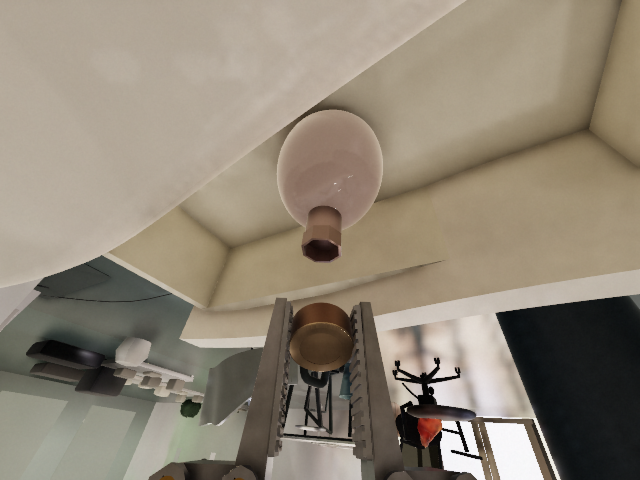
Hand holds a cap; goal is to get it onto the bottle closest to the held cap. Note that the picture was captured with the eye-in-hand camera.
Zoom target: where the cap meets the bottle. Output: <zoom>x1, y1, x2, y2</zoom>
<zoom>250, 220, 410, 380</zoom>
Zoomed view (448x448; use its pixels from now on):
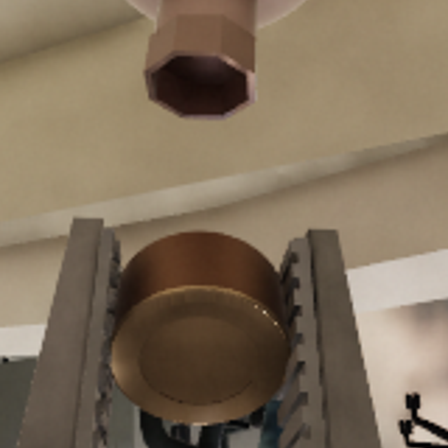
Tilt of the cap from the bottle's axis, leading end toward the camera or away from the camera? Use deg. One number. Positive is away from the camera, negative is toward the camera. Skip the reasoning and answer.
26.3
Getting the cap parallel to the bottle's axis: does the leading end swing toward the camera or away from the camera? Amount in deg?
Toward, 26.3°
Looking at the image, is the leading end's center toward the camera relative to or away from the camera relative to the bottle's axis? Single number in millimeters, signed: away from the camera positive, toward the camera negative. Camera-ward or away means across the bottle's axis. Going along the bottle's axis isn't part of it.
8.4
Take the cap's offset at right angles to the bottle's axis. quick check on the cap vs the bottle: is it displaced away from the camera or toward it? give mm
away from the camera, 8.4 mm
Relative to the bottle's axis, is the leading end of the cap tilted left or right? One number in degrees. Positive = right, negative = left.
-3.2
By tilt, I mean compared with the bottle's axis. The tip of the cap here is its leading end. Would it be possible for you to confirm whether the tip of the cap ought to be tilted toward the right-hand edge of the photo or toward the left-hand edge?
It ought to be tilted toward the right-hand edge.
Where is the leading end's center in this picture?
(199, 296)
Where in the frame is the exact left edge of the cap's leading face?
(116, 291)
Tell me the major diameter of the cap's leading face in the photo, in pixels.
166 px
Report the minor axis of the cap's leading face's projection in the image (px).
129 px
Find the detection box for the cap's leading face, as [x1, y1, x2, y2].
[116, 228, 282, 357]
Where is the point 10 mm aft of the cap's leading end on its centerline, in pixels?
(199, 340)
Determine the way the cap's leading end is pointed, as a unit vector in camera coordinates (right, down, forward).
[0.00, -0.40, 0.92]
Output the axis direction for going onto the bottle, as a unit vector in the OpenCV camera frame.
[0.08, -0.76, 0.65]
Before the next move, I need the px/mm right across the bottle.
4.9
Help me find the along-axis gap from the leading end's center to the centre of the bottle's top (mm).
39.8 mm
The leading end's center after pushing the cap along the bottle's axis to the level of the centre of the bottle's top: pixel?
(214, 113)
